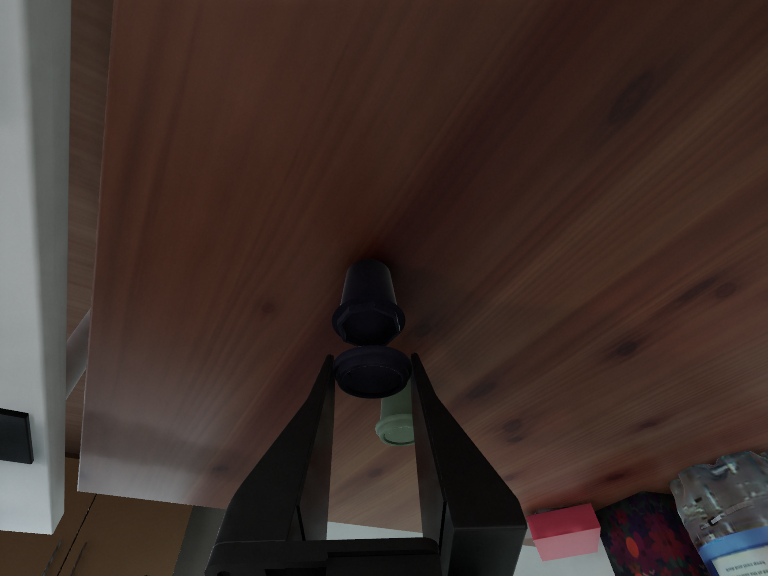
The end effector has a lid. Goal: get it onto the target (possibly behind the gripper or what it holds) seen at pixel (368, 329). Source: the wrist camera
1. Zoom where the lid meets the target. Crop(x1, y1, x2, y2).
crop(310, 280, 440, 410)
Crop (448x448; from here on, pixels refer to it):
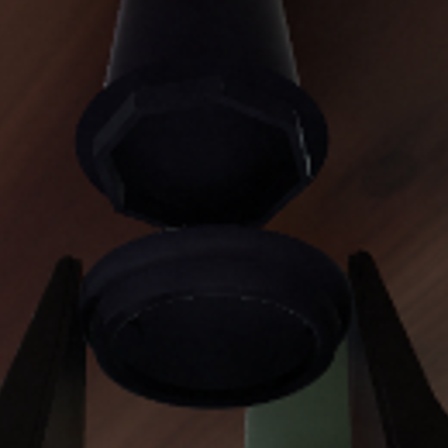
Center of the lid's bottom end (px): (215, 303)
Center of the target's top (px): (201, 170)
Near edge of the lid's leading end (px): (215, 223)
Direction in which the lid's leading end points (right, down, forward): [-0.02, -0.73, 0.69]
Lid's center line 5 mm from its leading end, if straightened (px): (216, 336)
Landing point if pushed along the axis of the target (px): (213, 194)

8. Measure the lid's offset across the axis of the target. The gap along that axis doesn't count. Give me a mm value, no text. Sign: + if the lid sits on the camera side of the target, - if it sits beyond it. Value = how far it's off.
-5.1

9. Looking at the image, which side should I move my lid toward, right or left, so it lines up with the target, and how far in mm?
Left, 1.7 mm

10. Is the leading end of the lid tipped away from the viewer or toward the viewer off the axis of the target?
Toward

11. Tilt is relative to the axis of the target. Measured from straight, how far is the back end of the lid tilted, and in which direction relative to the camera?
3°, away from the camera
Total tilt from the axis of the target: 3 degrees
